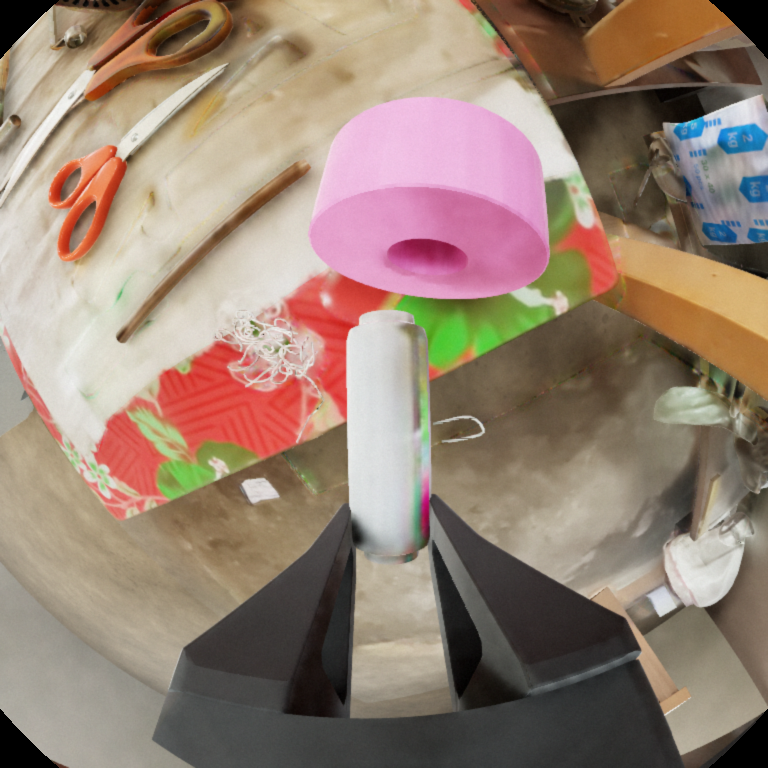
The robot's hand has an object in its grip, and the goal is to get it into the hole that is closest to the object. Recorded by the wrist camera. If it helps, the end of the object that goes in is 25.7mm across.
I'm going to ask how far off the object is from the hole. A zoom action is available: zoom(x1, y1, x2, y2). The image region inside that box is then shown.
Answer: zoom(190, 130, 630, 570)
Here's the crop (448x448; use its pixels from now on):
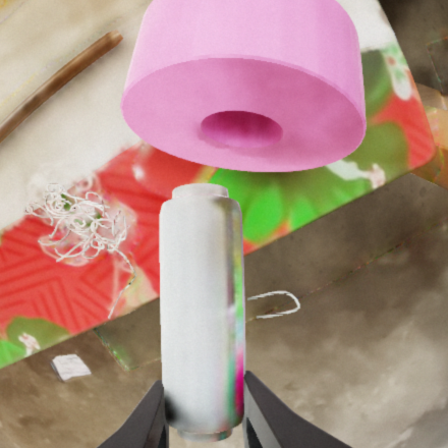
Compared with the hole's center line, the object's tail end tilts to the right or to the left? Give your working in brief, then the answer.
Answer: Leading end at (200,191)
50 mm back along its center line: (203,351)
If it were straight, that would be at (180,350)
The difference has a component of 23.7 px to the right
At about 3.25 px/mm, that's 23.7 / 3.25 = 7.3 mm
Its tail end leans asin(7.3 / 50) = 8° that way, so its leading end points to the left
Answer: right
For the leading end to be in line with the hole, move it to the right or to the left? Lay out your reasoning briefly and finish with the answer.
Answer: Leading end at (200,191), hole at (241,130)
Gap along the axis ≈ 22.8 mm
Pushed straight in, it lands at (208,127)
Its miss has a component of 33.4 px to the left
Scale that way ≈ 3.01 px/mm
Offset = 33.4 / 3.01 = 11.1 mm
Answer: right
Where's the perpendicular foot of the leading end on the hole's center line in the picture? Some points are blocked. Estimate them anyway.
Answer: (235,195)
